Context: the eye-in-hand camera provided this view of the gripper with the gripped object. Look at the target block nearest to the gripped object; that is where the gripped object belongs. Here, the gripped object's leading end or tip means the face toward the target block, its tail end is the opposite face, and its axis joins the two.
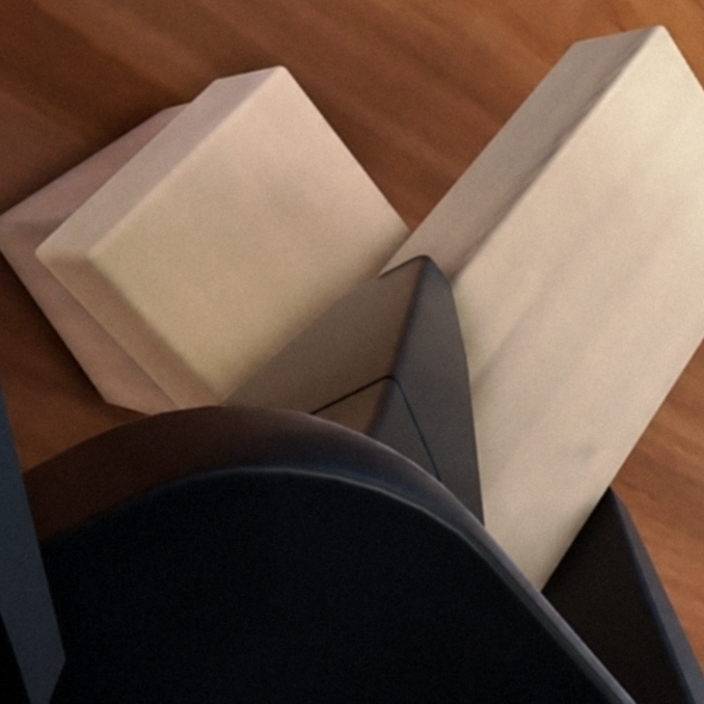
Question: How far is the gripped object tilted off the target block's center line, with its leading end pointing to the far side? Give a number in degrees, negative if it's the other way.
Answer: 0
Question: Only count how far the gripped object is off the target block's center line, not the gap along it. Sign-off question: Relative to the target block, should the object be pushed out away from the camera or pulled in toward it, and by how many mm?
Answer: In toward the camera, 17.3 mm
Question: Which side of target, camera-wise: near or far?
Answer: Far.
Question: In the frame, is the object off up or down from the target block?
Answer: down
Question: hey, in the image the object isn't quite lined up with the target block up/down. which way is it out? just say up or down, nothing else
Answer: down
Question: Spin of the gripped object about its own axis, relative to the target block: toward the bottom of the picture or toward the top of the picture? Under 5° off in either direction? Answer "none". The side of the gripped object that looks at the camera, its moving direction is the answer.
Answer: none
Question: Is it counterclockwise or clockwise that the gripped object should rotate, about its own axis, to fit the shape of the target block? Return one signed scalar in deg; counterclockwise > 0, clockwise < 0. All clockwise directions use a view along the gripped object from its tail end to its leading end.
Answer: -1
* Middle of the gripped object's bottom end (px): [421, 411]
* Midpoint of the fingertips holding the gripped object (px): [468, 393]
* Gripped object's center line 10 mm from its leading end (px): [480, 423]
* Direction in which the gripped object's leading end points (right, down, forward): [-0.59, 0.04, 0.81]
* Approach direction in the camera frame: [-0.58, 0.04, 0.81]
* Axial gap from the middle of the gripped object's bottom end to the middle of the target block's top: 4.0 mm
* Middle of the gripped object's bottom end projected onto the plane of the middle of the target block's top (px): [399, 406]
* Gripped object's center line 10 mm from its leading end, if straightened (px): [480, 424]
